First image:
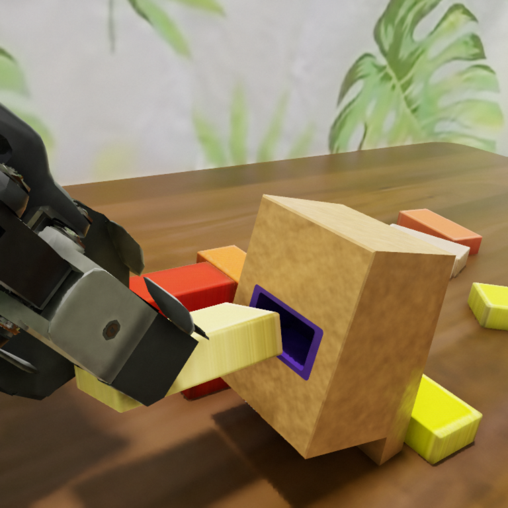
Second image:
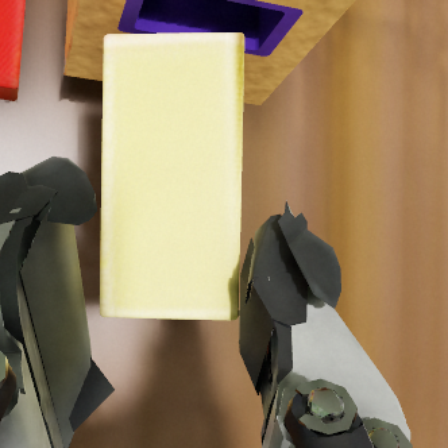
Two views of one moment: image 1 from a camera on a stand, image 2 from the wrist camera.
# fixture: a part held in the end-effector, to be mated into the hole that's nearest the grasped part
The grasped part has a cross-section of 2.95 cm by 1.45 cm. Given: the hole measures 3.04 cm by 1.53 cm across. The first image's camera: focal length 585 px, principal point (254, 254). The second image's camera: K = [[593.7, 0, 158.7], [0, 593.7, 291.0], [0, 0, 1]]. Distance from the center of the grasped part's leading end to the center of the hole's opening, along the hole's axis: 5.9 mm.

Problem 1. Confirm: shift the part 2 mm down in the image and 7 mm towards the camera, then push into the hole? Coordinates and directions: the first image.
No. Tilt the part's back end 11.0° up in the image and 2.5° towards the camera, pivoting on its leading end. Roll it 18.7° clockwise, as seen from its back end. Then make that move, and slide it straight in.

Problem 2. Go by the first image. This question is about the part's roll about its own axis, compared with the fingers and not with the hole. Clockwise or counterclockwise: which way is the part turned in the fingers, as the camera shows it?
counterclockwise
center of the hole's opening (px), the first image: (280, 329)
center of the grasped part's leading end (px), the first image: (254, 326)
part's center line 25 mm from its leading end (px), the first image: (194, 345)
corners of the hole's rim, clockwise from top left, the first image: (260, 291), (315, 330), (302, 371), (249, 329)
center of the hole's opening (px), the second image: (207, 20)
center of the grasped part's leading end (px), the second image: (175, 45)
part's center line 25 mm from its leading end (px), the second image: (173, 159)
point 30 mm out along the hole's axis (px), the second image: (205, 149)
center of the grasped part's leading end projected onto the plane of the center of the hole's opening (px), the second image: (175, 20)
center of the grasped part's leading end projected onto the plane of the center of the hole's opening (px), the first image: (266, 325)
